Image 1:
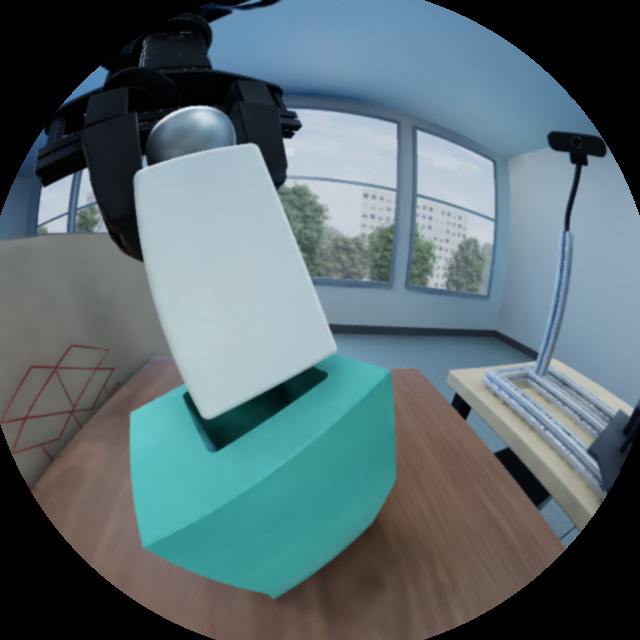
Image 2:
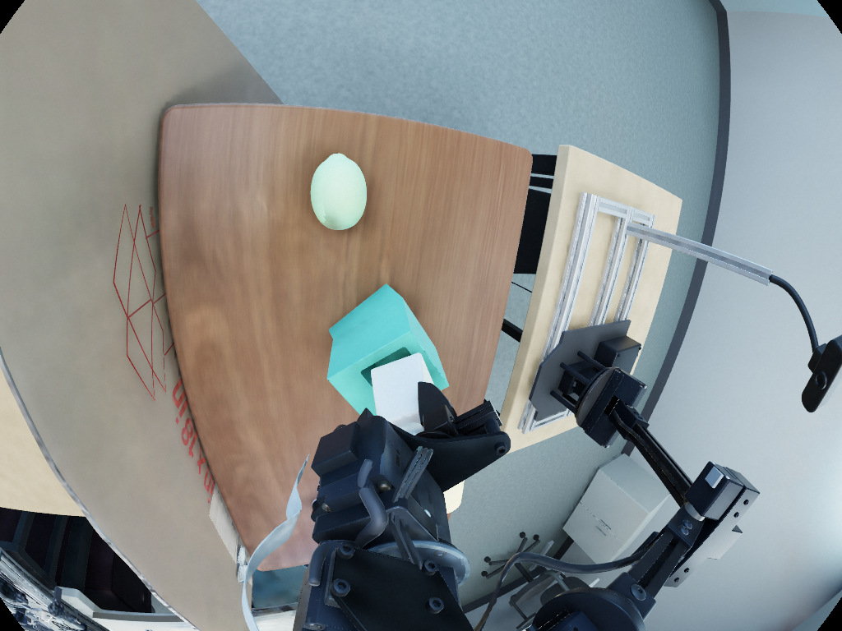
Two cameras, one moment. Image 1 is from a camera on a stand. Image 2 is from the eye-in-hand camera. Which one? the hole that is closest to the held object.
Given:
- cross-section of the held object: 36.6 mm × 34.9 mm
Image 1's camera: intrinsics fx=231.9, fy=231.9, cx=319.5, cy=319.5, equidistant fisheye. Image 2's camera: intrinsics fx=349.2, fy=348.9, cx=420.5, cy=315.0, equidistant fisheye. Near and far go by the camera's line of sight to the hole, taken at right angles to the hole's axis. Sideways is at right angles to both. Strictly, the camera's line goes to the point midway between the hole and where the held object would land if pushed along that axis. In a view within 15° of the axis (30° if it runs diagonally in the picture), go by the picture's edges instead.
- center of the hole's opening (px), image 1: (245, 387)
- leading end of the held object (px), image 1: (255, 363)
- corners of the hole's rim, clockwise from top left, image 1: (181, 394), (267, 347), (331, 374), (210, 455)
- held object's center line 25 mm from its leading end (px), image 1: (223, 281)
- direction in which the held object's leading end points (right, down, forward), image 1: [0.26, 0.91, 0.33]
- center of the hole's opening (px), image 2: (395, 376)
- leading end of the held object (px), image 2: (403, 379)
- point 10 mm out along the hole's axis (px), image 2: (396, 384)
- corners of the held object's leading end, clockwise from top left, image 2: (369, 368), (420, 351), (436, 389), (389, 405)
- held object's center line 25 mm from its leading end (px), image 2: (406, 401)
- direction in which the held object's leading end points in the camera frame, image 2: [-0.10, -0.41, 0.91]
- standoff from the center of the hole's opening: 6.2 mm
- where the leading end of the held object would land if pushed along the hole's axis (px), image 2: (403, 374)
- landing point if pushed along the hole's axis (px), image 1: (262, 381)

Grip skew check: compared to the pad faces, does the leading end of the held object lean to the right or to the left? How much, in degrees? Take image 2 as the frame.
right, 1 degree

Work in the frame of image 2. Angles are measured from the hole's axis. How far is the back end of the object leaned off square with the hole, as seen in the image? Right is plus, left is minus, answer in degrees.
-2°

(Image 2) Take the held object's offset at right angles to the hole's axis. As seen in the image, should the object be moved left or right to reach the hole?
Left

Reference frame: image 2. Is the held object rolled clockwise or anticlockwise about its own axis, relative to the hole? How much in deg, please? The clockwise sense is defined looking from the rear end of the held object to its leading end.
clockwise, 10 degrees

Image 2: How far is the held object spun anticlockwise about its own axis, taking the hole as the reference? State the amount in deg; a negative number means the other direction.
-10

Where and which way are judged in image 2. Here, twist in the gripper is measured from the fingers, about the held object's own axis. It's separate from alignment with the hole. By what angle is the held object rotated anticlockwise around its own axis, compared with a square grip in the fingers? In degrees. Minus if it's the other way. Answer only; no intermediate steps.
-9

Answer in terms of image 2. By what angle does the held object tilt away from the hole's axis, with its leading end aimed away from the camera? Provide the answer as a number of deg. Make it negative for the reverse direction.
1
